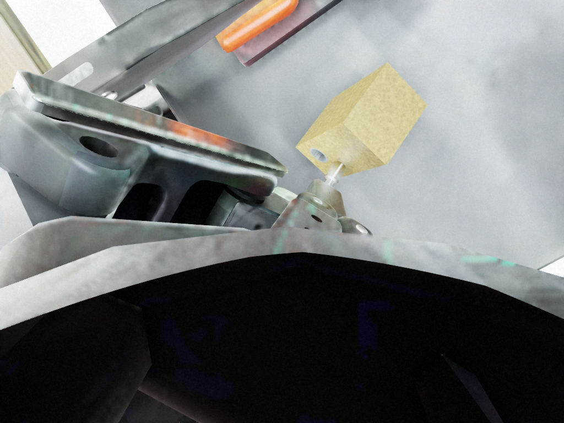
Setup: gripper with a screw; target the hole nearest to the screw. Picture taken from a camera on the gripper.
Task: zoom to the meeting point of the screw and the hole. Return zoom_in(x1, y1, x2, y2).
zoom_in(300, 100, 410, 210)
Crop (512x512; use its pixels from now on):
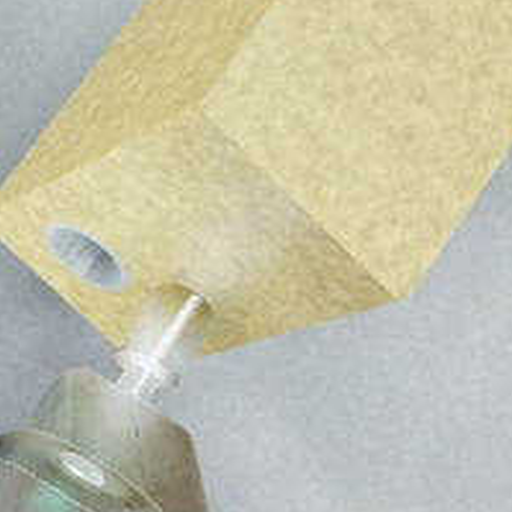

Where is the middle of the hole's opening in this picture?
(85, 257)

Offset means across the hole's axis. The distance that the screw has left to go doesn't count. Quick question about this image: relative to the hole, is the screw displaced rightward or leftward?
It's displaced rightward.

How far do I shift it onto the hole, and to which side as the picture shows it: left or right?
9.1 mm to the left

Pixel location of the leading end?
(187, 302)

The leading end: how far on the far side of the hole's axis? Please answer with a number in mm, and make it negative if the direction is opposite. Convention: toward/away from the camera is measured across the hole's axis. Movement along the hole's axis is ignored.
-6.1

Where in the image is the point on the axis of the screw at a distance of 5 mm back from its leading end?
(157, 350)

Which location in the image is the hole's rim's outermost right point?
(119, 281)

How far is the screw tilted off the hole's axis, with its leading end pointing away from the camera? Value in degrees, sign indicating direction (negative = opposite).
-1

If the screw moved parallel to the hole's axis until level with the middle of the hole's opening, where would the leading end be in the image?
(192, 295)

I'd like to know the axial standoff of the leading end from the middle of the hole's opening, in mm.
0.8
